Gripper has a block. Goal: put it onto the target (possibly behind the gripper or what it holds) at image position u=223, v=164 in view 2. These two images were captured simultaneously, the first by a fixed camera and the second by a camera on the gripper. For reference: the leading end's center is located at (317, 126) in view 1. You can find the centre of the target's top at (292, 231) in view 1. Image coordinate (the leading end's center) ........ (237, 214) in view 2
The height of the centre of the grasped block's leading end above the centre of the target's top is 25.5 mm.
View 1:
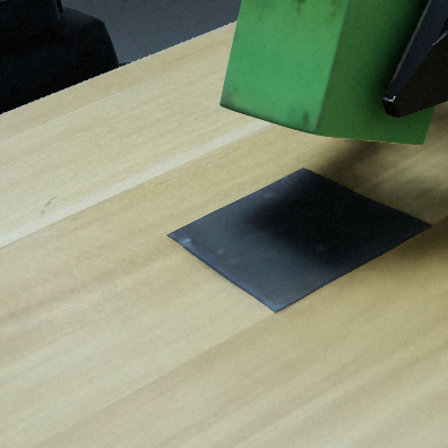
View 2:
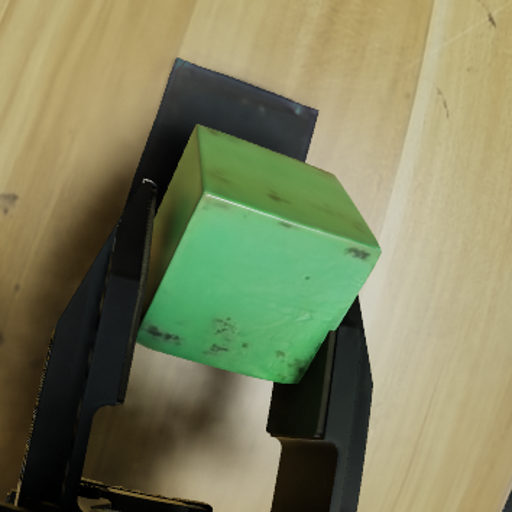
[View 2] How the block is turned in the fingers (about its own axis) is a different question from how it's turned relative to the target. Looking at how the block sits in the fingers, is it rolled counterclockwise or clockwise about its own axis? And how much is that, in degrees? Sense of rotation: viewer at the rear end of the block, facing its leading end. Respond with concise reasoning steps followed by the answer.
Across its leading end, its midline runs from (166, 189) to (303, 236)
Square in the fingers, that would run from (165, 192) to (304, 233)
So it's rolled about 3° clockwise
Final answer: Clockwise, 3°

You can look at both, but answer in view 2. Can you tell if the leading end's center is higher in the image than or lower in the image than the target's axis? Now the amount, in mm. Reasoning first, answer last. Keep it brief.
Leading end at (237, 214), target at (223, 164)
Gap along the axis ≈ 25.5 mm
Pushed straight on, it lands at (222, 211)
Its miss has a component of 47.2 px down in the image
Scale that way ≈ 3.26 px/mm
Offset = 47.2 / 3.26 = 14.5 mm
Final answer: Lower, 14.5 mm

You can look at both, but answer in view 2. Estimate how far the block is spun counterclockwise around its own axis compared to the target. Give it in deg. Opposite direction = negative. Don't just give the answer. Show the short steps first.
Across its leading end, its midline runs from (166, 189) to (303, 236)
Matched to the target, that would run from (165, 193) to (304, 233)
So it's rolled about 3° clockwise
Final answer: -3

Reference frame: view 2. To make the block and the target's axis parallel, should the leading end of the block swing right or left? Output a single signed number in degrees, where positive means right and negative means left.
-3

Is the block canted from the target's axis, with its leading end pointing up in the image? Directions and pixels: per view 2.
Yes

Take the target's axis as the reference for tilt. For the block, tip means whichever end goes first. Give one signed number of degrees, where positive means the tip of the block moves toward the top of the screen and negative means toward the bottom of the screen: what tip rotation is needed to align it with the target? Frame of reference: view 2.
-25
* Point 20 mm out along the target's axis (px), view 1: (289, 168)
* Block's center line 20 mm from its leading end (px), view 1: (336, 51)
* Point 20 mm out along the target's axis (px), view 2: (234, 160)
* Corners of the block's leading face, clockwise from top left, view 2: (196, 121), (336, 173), (271, 293), (139, 251)
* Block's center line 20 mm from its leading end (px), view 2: (245, 253)
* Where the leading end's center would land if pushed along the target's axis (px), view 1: (319, 206)
